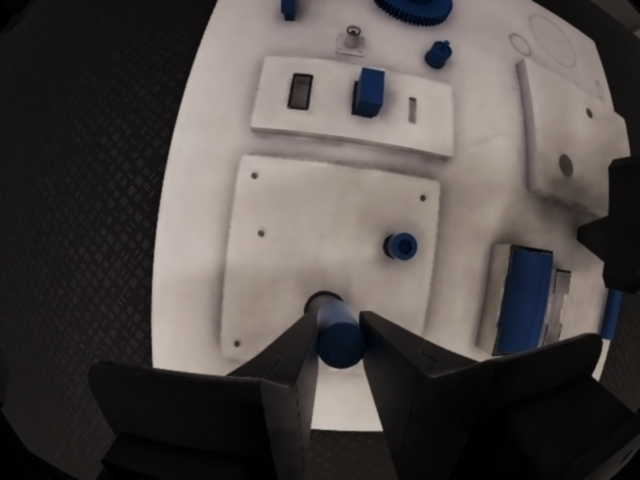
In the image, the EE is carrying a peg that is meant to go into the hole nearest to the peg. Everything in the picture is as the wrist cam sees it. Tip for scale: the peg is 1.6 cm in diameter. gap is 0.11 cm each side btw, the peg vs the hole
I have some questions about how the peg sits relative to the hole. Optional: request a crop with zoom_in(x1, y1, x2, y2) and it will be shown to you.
zoom_in(280, 270, 400, 390)
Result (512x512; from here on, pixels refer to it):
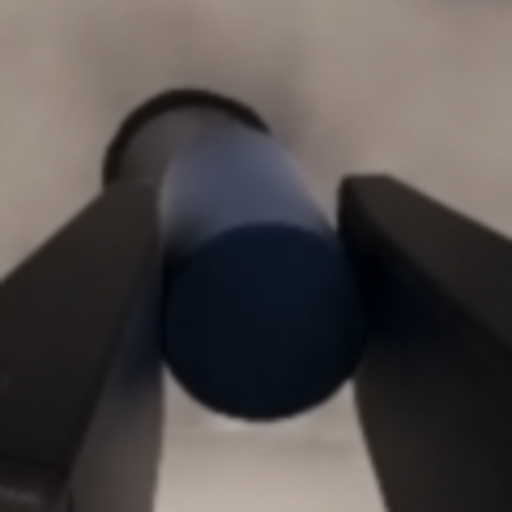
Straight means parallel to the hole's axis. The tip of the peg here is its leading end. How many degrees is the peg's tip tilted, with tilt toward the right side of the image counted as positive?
1.7°
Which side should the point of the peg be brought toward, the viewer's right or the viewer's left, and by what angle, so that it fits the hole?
The viewer's left, 1.7°
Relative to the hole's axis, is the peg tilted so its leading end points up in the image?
no
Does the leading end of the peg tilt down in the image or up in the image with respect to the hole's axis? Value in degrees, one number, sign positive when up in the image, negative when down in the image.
-2.8
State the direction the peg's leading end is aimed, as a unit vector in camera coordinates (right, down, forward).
[0.00, 0.05, 1.00]
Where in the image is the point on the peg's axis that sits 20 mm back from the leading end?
[242, 236]
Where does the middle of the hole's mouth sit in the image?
[193, 180]
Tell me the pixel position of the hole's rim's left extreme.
[117, 180]
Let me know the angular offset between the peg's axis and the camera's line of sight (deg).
12.3
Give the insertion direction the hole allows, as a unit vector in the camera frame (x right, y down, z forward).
[-0.03, 0.00, 1.00]
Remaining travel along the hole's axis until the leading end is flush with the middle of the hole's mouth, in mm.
Unclear from nearly end-on: probably 0 to 13 mm. A look from the side would settle it.
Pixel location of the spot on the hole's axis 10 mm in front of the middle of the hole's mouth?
[198, 201]
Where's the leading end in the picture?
[232, 194]
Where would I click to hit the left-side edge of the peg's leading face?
[160, 194]
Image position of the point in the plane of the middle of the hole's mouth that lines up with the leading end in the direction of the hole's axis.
[225, 173]
